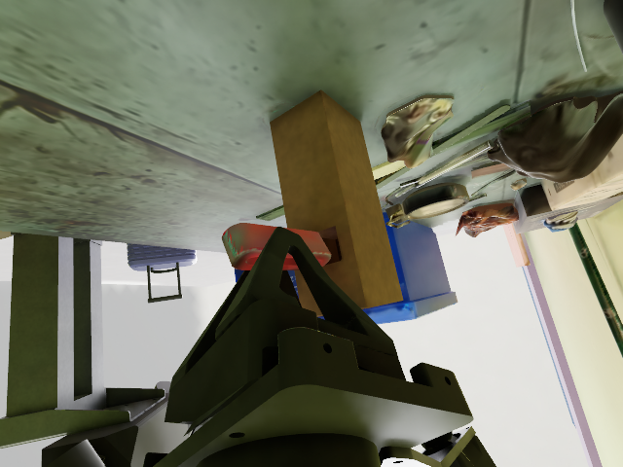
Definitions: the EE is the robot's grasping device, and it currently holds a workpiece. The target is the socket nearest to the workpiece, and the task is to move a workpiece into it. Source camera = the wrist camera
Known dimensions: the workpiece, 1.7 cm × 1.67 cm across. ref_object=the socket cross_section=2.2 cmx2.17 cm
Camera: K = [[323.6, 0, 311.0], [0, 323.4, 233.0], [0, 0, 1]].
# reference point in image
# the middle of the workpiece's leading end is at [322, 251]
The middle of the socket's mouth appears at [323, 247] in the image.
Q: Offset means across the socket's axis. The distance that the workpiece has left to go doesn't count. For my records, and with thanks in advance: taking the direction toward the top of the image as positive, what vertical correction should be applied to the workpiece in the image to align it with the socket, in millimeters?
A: +2.8 mm
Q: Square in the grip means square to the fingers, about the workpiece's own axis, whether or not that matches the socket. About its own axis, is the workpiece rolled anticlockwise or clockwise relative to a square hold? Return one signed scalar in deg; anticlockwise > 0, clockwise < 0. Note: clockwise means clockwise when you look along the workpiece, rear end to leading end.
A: 1
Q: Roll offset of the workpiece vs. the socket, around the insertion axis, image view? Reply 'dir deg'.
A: ccw 24
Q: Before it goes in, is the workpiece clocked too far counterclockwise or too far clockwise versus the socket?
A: counterclockwise
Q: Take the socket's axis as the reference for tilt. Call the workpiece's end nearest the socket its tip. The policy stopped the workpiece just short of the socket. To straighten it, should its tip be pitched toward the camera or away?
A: Its tip should be pitched away from the camera.
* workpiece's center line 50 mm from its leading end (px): [255, 247]
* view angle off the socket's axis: 33 deg
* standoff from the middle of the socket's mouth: 1.5 mm
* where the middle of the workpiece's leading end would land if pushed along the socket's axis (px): [323, 252]
